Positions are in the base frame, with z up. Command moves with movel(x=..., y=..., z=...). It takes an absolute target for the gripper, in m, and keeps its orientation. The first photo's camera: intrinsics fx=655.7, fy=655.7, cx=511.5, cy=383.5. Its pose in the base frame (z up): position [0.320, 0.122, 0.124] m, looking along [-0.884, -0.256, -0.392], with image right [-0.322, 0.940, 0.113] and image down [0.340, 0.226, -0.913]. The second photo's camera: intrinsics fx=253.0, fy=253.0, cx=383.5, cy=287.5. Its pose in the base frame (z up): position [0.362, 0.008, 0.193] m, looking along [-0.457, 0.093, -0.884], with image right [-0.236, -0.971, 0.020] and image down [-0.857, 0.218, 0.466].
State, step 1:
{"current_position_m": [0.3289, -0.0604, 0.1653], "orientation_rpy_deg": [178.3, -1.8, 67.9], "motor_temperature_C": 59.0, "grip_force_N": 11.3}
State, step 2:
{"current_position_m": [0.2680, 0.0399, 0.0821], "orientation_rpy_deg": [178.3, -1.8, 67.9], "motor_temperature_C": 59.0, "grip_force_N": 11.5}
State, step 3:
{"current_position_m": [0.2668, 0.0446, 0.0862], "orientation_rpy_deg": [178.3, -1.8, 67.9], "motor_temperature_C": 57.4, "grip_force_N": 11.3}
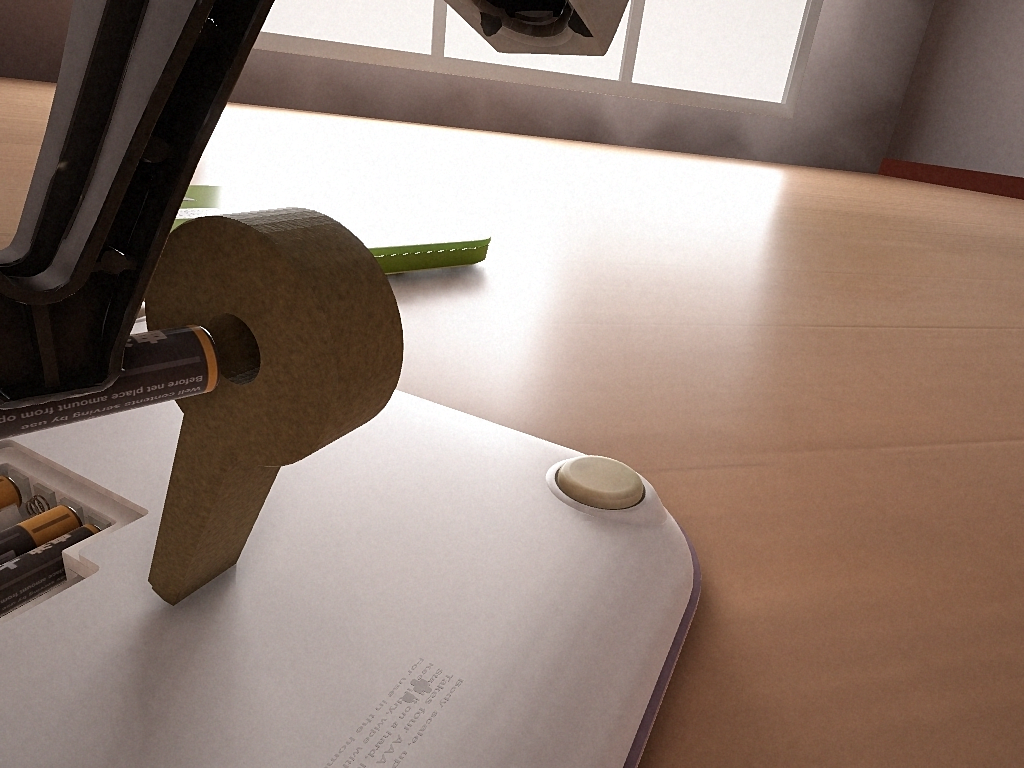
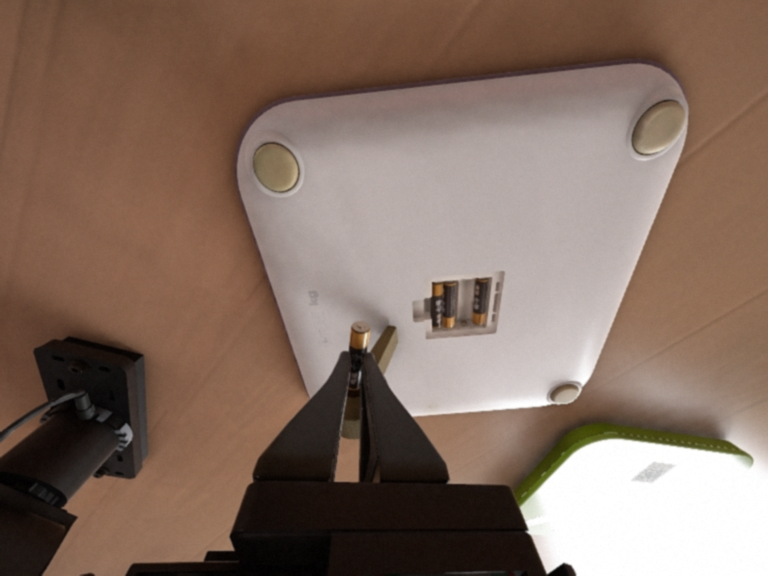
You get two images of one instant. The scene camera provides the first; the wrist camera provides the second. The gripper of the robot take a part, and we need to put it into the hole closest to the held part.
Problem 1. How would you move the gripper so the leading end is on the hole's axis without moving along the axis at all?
movel(x=0.2668, y=0.0445, z=0.0860)
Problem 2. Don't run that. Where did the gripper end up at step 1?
[0.3289, -0.0604, 0.1653]
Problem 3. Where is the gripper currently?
[0.2668, 0.0446, 0.0862]
